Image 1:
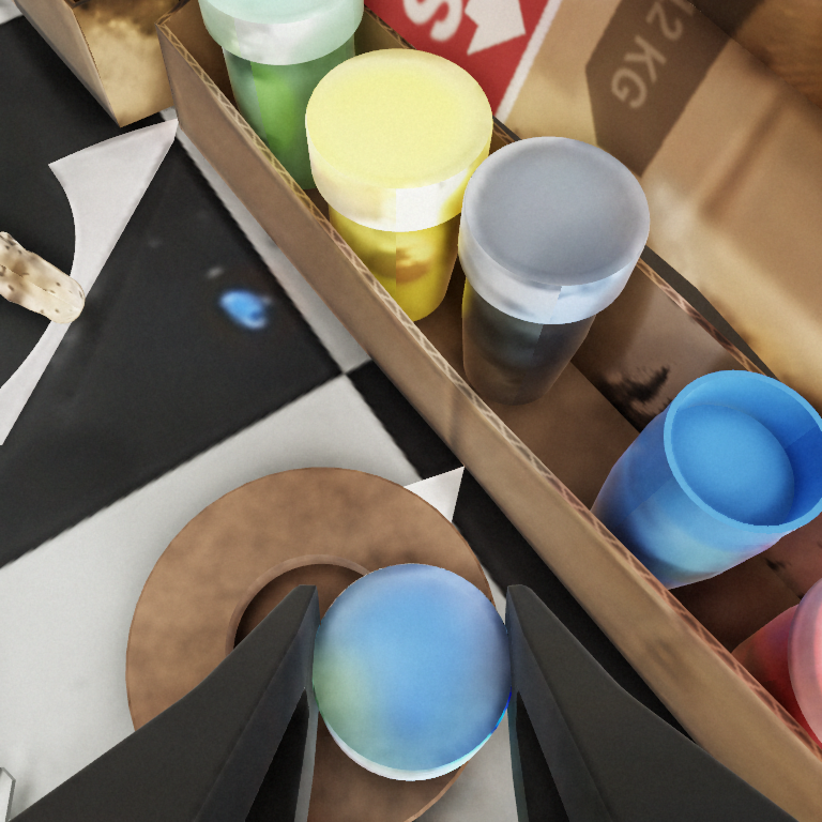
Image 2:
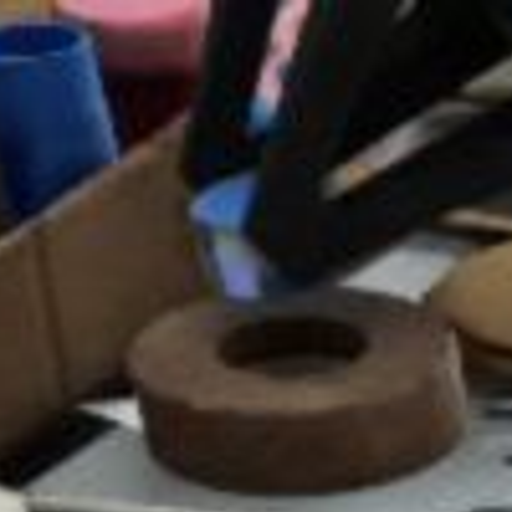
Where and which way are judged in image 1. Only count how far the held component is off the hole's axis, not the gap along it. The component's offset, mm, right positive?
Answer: 15.6 mm
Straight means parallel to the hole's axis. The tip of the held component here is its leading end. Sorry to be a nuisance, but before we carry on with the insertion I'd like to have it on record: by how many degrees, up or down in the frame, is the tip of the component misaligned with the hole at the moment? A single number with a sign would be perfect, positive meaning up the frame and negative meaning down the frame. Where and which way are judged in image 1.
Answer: -6°
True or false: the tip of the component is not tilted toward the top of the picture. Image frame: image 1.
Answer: True
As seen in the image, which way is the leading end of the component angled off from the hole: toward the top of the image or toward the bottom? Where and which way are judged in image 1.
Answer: bottom
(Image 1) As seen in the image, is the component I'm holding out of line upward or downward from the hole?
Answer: downward
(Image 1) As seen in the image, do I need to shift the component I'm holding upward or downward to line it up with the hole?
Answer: upward
